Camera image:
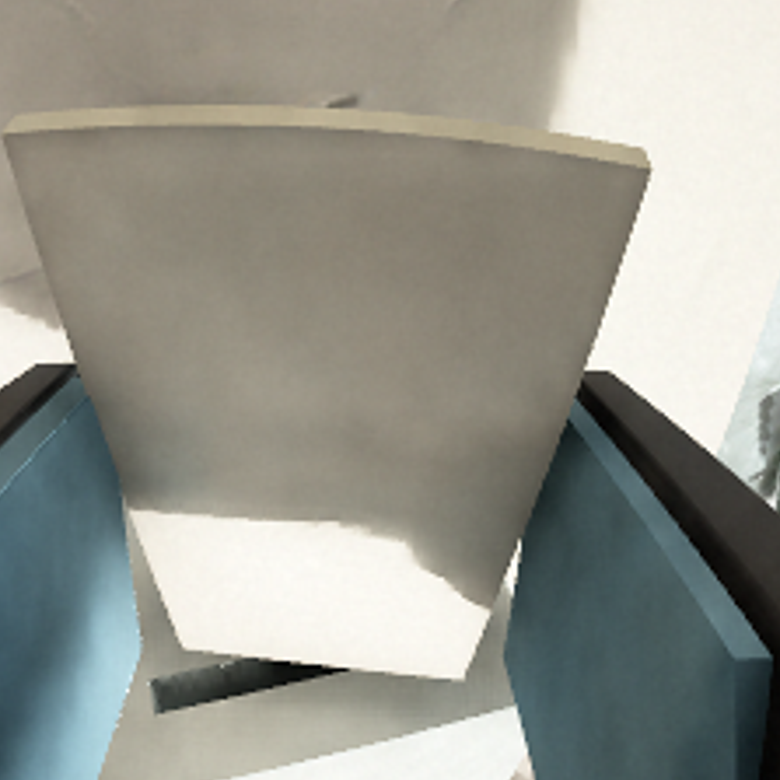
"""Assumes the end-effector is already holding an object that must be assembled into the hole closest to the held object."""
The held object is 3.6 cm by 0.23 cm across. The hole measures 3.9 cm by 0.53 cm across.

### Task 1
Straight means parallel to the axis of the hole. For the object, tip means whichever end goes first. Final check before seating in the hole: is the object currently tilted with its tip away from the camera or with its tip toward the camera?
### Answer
It is tilted with its tip 5° away from the camera.
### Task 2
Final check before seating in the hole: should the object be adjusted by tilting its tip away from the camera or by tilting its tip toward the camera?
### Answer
It should be adjusted by tilting its tip 5° toward the camera.
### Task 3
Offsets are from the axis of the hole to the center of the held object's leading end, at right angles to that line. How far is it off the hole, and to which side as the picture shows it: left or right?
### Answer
3.7 mm to the right
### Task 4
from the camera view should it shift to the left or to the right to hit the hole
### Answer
to the left
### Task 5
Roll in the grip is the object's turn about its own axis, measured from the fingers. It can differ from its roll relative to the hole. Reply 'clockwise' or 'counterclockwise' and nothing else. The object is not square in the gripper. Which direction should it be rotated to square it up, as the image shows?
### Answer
counterclockwise
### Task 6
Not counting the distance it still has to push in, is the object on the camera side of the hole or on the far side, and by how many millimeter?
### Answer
On the camera side, 1.4 mm.
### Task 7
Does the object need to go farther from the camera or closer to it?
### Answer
Farther from the camera, by 1.4 mm.
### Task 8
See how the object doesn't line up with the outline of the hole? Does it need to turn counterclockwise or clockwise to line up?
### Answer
counterclockwise
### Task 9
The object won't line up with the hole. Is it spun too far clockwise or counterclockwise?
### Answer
It's spun 22° too far clockwise.
